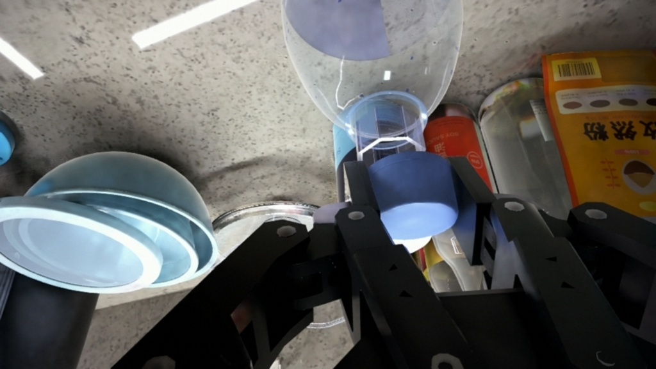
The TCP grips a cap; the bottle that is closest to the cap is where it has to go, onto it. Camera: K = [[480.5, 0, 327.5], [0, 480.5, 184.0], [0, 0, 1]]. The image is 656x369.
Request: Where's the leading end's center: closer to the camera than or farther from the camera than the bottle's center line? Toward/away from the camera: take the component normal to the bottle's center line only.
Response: farther
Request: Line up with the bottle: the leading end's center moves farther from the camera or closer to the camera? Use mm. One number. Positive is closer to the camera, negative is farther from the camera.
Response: 4
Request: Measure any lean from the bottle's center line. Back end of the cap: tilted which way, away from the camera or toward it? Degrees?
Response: Away from the camera, 4.9°
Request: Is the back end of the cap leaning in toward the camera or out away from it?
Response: away
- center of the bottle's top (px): (391, 159)
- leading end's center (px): (406, 175)
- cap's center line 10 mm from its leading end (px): (410, 200)
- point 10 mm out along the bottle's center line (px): (394, 182)
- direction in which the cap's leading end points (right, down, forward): [-0.05, -0.86, 0.51]
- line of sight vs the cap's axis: 59.4°
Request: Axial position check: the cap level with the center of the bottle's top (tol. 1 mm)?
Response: no
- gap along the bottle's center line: 5 mm
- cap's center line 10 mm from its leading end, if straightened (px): (410, 199)
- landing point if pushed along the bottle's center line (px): (404, 163)
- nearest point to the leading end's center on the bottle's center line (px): (393, 170)
